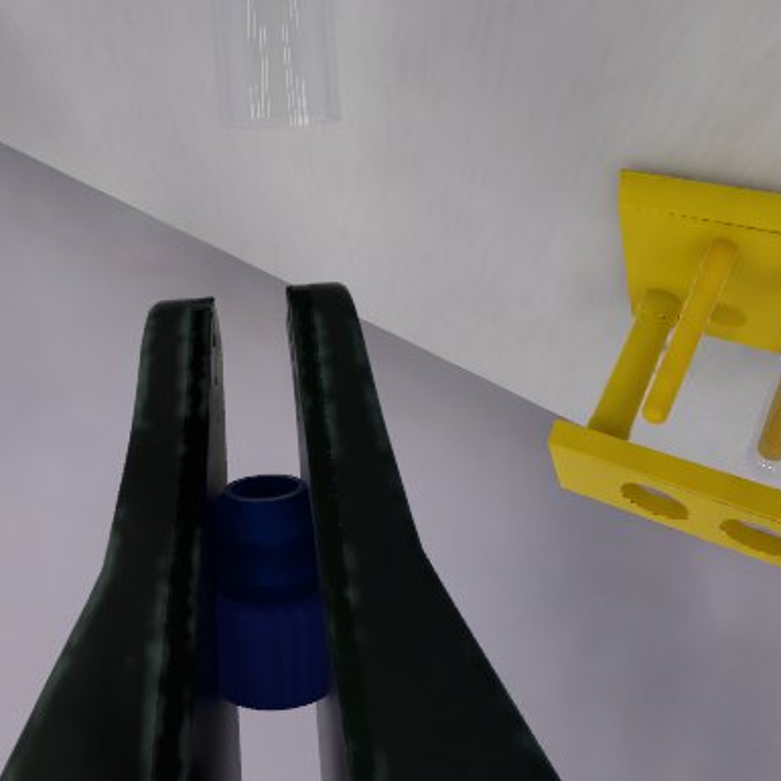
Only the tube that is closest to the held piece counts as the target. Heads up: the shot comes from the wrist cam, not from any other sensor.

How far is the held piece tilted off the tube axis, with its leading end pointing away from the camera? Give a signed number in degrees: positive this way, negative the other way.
-1

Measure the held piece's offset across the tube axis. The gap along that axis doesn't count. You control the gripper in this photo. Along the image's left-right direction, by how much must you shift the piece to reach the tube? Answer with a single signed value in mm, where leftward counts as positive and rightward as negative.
-4 mm

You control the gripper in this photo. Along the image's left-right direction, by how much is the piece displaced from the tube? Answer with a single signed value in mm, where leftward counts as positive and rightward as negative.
+4 mm

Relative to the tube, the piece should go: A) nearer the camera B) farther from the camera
B

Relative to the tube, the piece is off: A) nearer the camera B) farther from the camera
A
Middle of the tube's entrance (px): x=280, y=122
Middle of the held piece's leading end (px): x=264, y=487
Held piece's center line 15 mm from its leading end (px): x=276, y=644
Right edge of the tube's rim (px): x=333, y=118
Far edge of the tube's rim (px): x=279, y=127
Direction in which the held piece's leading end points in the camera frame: [-0.07, -0.99, -0.09]
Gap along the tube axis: 33 mm
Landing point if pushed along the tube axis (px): x=239, y=115
